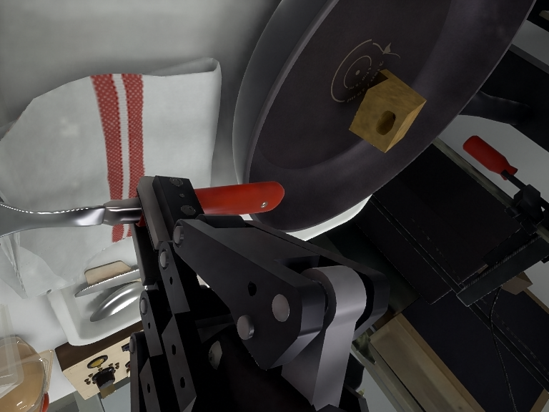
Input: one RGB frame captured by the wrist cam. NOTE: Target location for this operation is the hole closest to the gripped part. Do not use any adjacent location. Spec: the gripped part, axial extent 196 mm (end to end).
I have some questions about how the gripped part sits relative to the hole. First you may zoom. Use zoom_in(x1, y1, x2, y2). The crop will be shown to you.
zoom_in(130, 50, 410, 330)
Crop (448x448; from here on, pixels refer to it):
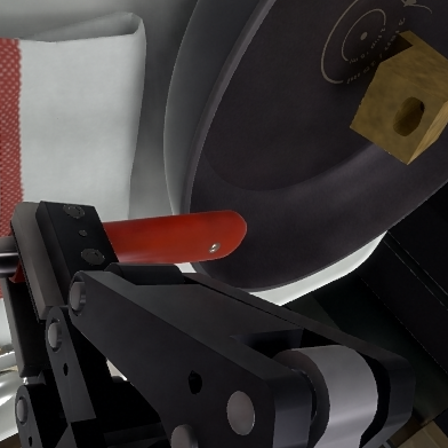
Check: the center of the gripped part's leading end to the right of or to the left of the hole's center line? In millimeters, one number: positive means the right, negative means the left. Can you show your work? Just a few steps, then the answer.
Leading end at (240, 233), hole at (408, 117)
Gap along the axis ≈ 151.6 mm
Pushed straight in, it lands at (407, 113)
Its miss has a component of 2.3 px to the left
Scale that way ≈ 1.78 px/mm
Offset = 2.3 / 1.78 = 1.3 mm
Answer: -1.3
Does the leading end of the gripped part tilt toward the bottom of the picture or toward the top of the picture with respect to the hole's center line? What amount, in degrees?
Down, 19°
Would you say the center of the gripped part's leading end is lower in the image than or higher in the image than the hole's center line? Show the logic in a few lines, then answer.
Leading end at (240, 233), hole at (408, 117)
Gap along the axis ≈ 151.6 mm
Pushed straight in, it lands at (407, 113)
Its miss has a component of 3.1 px toward the top of the picture
Scale that way ≈ 1.78 px/mm
Offset = 3.1 / 1.78 = 1.7 mm
Answer: Higher
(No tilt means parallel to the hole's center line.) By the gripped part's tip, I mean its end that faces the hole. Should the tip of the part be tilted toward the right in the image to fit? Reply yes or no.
no
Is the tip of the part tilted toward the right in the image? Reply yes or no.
yes
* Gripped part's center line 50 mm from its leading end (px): (130, 245)
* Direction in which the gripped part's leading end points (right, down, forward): [0.69, -0.10, 0.72]
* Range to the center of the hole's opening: 32.6 cm
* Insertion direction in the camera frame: [0.62, -0.45, 0.64]
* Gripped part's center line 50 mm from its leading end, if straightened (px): (143, 302)
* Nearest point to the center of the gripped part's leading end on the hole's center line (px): (242, 238)
